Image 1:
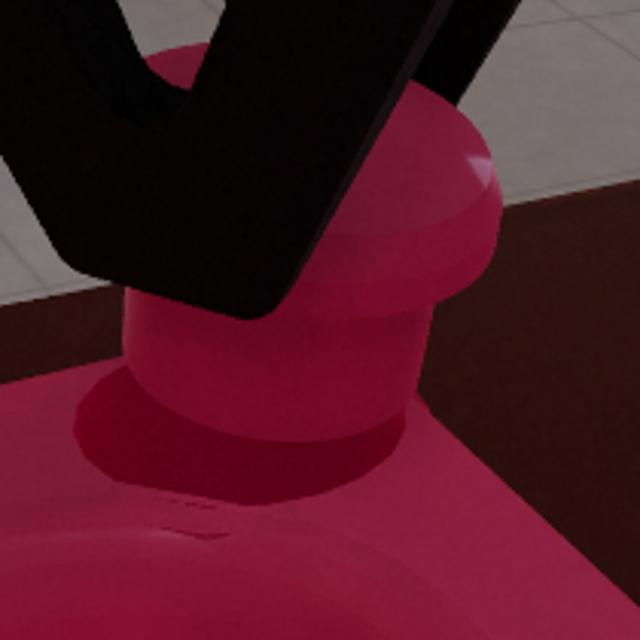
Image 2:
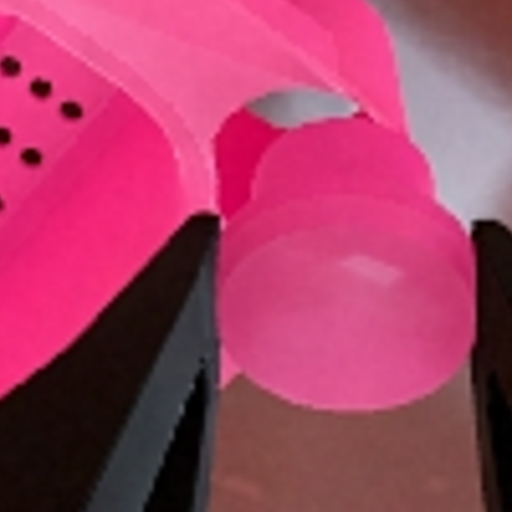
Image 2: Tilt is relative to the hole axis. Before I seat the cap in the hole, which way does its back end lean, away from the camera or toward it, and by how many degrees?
Away from the camera, by 9 degrees.

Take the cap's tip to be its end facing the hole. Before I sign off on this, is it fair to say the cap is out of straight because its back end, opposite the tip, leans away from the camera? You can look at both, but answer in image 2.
Yes

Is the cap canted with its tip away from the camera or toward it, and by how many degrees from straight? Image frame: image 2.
Tip toward the camera, 9°

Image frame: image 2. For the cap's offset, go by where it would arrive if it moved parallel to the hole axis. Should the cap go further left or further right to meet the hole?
left

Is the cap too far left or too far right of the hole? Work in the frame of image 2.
right
